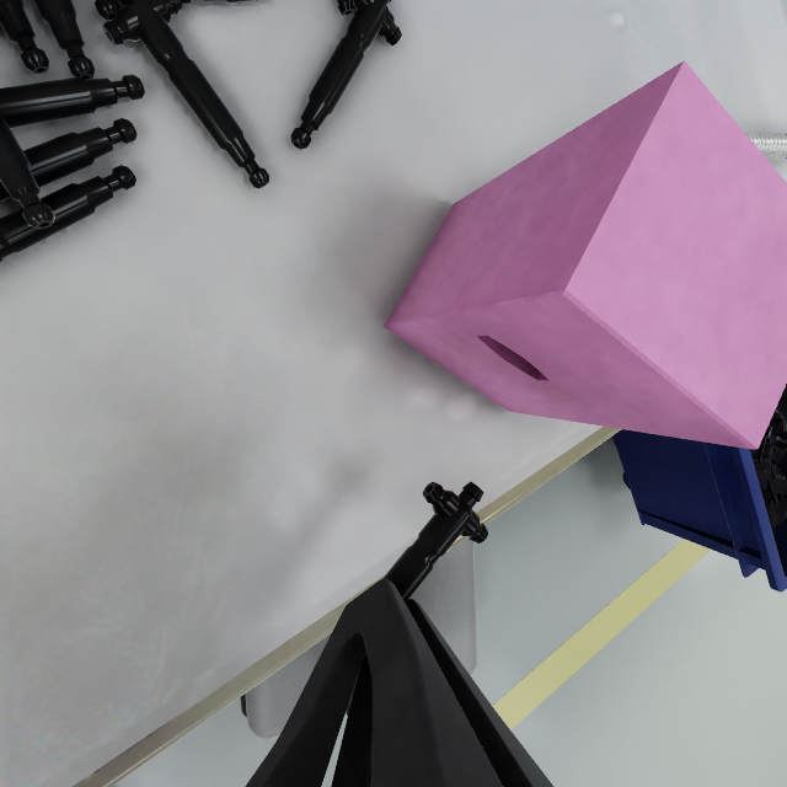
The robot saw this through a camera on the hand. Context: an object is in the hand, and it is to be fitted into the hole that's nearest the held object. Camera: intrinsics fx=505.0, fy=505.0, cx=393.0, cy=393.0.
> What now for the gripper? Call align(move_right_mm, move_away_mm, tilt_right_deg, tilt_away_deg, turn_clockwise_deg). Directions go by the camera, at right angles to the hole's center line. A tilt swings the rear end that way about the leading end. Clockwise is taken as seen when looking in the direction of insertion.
align(-6.8, -9.9, 11, 3, 0)
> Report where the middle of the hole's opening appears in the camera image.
(513, 358)
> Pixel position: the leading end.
(477, 486)
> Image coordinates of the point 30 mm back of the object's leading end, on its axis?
(403, 578)
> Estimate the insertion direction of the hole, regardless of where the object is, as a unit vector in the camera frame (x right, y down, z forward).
[0.48, -0.87, 0.13]
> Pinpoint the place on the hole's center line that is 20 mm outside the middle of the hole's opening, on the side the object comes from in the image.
(477, 427)
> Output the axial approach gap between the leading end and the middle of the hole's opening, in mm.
32.7 mm
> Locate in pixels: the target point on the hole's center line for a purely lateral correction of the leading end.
(454, 472)
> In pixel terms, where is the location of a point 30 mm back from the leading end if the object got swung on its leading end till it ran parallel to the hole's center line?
(423, 591)
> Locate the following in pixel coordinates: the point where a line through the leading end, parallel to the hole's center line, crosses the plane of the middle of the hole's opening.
(532, 379)
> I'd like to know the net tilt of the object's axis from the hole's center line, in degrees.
12 degrees
